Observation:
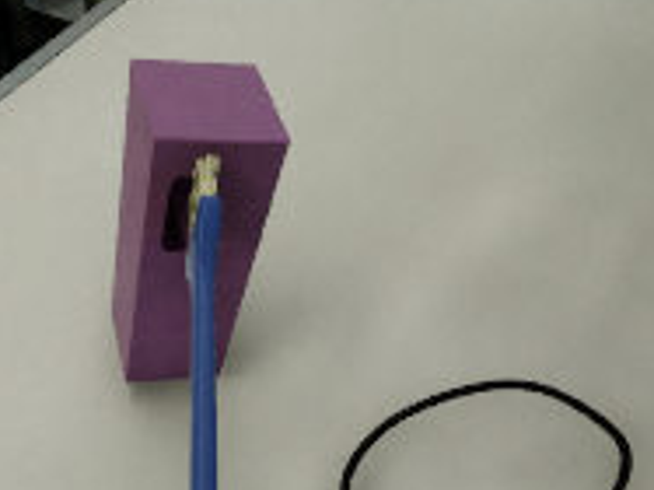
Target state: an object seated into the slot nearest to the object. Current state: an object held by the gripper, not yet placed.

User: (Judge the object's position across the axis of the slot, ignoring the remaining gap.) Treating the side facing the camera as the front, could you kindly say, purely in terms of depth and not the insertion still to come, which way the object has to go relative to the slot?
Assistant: Toward the back
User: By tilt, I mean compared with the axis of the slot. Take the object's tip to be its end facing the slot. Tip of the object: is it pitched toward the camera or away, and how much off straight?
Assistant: Away, 3.4°
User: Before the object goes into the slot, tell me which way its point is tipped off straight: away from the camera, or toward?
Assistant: Away
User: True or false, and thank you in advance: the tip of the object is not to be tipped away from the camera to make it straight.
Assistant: True
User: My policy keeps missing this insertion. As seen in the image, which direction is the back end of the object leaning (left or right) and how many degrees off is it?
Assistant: Left, 12.1 degrees
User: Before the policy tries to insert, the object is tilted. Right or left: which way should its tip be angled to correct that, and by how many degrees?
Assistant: Left, 12.1 degrees
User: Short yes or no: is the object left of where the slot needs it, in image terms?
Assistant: No
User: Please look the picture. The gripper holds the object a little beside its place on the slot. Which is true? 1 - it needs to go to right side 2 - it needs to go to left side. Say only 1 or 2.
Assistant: 2
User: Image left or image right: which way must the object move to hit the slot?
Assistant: Image left
